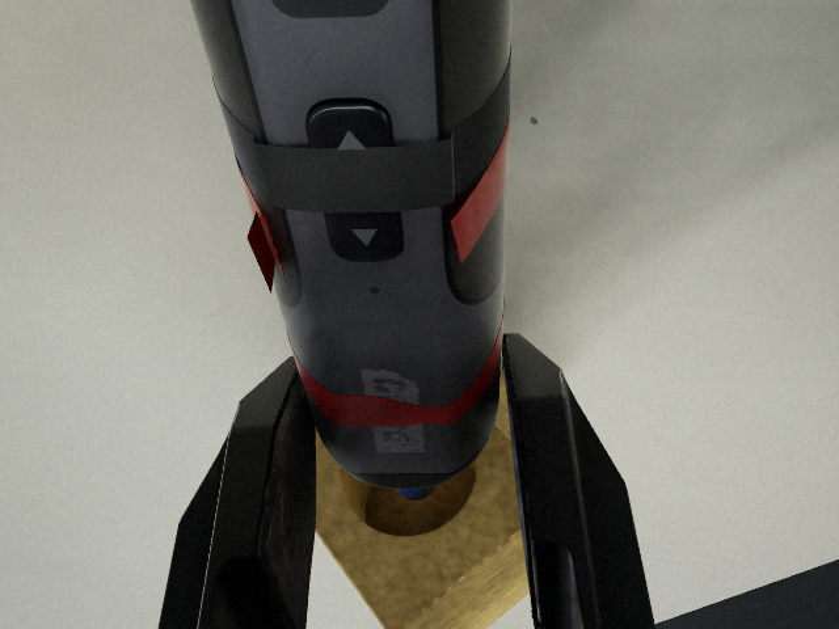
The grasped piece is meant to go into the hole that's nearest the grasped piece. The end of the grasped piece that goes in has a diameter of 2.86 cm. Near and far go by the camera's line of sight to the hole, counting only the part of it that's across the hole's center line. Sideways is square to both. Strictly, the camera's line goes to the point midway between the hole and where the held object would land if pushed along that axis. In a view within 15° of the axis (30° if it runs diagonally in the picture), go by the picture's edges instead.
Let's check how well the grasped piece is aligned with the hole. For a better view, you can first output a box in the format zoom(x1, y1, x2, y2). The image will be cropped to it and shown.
zoom(90, 80, 570, 560)
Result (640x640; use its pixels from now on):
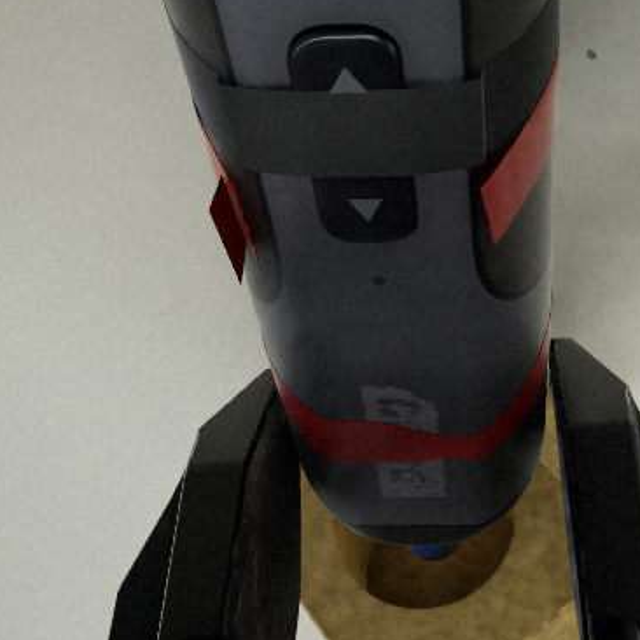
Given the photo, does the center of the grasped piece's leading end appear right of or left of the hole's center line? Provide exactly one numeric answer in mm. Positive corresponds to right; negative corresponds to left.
0.6
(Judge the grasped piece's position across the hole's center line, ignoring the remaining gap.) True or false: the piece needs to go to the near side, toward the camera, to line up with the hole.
False
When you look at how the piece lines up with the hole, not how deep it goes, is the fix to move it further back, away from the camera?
Yes
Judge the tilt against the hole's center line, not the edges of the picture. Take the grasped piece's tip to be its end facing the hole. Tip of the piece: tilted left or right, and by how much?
Left by 8°
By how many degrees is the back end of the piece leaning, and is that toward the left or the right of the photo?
8°, toward the right.
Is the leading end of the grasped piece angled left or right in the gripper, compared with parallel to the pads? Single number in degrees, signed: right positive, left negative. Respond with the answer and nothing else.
-3
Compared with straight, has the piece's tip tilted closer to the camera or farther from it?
Closer to the camera.
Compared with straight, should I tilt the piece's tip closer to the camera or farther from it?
Farther from the camera.
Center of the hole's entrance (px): (422, 518)
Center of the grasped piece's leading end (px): (432, 532)
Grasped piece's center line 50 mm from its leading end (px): (413, 365)
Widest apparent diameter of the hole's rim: 184 px
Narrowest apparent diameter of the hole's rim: 170 px
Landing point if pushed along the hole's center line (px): (434, 535)
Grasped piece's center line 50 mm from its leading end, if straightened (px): (369, 396)
